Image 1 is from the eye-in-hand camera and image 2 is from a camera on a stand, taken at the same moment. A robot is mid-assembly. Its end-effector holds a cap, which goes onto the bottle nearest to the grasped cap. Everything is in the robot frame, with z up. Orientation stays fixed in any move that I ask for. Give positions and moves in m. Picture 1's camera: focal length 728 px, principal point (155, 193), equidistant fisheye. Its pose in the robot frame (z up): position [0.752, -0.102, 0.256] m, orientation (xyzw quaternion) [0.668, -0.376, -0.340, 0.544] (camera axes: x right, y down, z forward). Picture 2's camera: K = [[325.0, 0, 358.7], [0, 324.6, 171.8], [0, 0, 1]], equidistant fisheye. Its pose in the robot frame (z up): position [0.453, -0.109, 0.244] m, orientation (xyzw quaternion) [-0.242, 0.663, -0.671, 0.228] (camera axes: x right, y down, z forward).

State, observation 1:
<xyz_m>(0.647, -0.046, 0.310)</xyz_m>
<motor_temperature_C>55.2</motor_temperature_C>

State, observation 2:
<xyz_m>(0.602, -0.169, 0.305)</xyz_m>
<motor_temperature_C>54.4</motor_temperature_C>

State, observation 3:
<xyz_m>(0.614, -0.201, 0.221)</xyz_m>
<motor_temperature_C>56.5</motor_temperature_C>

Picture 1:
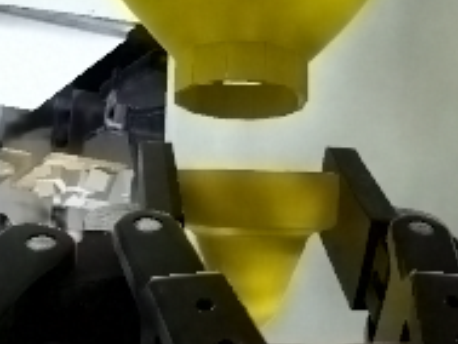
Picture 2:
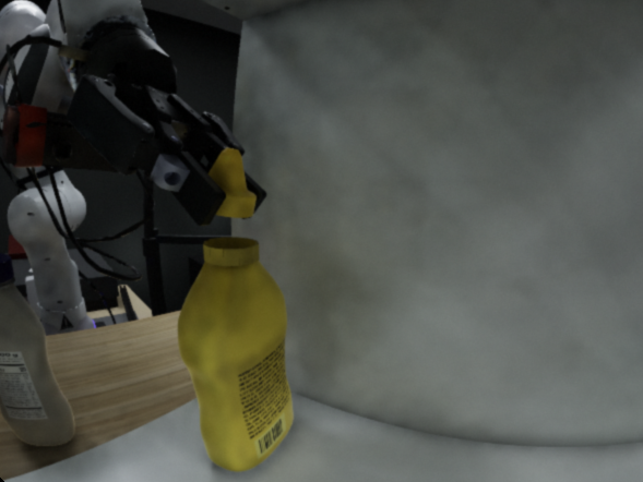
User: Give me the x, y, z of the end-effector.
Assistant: (0.614, -0.201, 0.221)
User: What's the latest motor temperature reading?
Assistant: 56.5 C
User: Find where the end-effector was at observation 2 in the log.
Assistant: (0.602, -0.169, 0.305)
